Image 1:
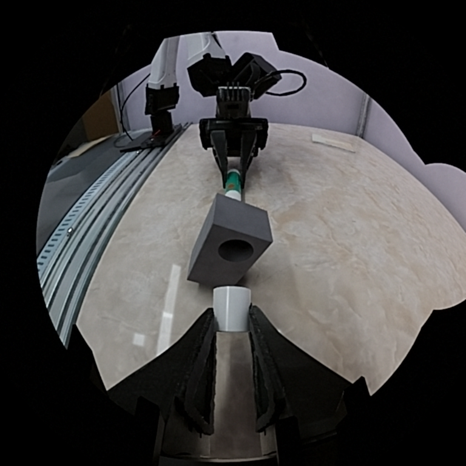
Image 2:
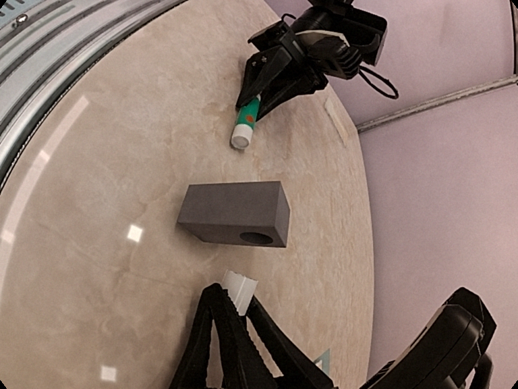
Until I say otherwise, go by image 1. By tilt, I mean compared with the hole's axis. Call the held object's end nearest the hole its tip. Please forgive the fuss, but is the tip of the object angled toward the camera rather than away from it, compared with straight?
Yes

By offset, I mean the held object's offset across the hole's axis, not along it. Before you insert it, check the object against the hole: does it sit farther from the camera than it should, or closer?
Farther

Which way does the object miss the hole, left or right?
left

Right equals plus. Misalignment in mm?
-1.9 mm

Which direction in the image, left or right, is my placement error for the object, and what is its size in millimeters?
Left, 1.9 mm
